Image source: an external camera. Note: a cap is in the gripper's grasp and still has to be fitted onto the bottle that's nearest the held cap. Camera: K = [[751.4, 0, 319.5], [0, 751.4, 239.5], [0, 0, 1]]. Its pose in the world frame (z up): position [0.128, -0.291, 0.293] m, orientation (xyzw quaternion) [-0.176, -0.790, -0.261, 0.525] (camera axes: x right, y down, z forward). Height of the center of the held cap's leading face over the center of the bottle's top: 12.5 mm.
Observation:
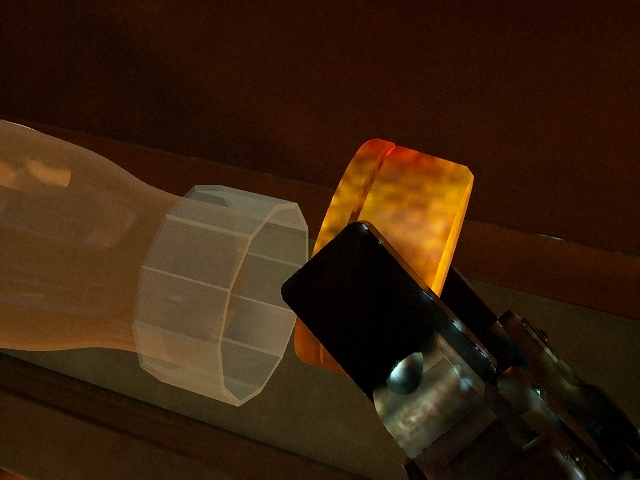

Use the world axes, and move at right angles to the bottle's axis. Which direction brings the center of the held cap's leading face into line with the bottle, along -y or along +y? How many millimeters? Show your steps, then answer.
Move toward the bottom of the picture ≈ 15.8 mm, along [0.67, 0.74, 0.00]
Move to the far side ≈ -0.7 mm, along [-0.74, 0.67, 0.00]
y: 15.8 × 0.74 + -0.7 × 0.67 = 11.2 mm
So: +y, 11.2 mm
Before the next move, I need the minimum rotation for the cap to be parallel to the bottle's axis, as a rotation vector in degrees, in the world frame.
[7, 3, 0]
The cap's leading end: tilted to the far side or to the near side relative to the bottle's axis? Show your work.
If it were straight, the cap would be seen about 73° from end-on
It's seen about 80° from end-on
Its back end leans 80 - 73 = 7° to the far side, so its leading end points to the near side
So: Near side
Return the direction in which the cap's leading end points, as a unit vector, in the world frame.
[0.04, -0.13, -0.99]
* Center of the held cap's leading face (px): [338, 249]
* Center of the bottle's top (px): [269, 303]
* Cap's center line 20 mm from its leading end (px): [423, 277]
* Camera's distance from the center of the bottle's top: 17.3 cm
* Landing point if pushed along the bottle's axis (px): [288, 236]
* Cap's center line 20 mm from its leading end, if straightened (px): [424, 270]
